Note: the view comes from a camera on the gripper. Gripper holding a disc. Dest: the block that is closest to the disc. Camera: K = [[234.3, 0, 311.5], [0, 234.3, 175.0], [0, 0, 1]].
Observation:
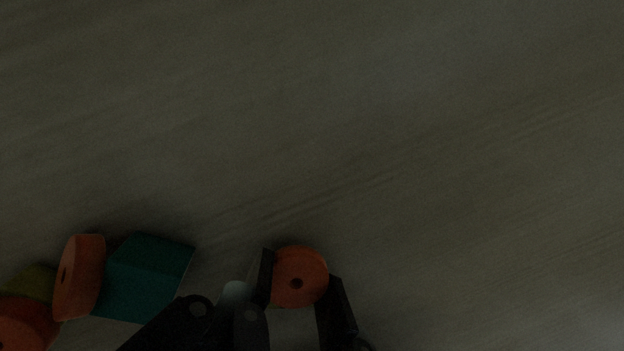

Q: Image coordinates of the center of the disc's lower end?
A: (295, 270)

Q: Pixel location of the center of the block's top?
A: (295, 289)

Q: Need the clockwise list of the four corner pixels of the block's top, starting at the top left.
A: (271, 269), (324, 269), (317, 308), (267, 310)

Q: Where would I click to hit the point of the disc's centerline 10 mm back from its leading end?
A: (296, 283)

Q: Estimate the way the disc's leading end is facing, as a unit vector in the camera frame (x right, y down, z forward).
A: [-0.10, -0.33, 0.94]

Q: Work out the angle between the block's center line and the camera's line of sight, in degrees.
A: 45°

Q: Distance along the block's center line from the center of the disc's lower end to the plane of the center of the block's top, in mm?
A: 1.4 mm

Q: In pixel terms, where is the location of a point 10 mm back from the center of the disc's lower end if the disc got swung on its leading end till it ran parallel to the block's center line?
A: (297, 283)

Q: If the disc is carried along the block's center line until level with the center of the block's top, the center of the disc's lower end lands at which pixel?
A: (295, 269)

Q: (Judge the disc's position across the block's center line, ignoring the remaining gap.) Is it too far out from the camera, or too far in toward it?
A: Too far in toward the camera, 15.6 mm.

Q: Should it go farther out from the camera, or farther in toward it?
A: Farther out from the camera, 15.6 mm.

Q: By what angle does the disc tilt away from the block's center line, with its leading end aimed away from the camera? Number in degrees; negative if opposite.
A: 0

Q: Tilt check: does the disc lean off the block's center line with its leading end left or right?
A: right

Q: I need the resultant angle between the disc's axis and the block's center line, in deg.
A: 4°
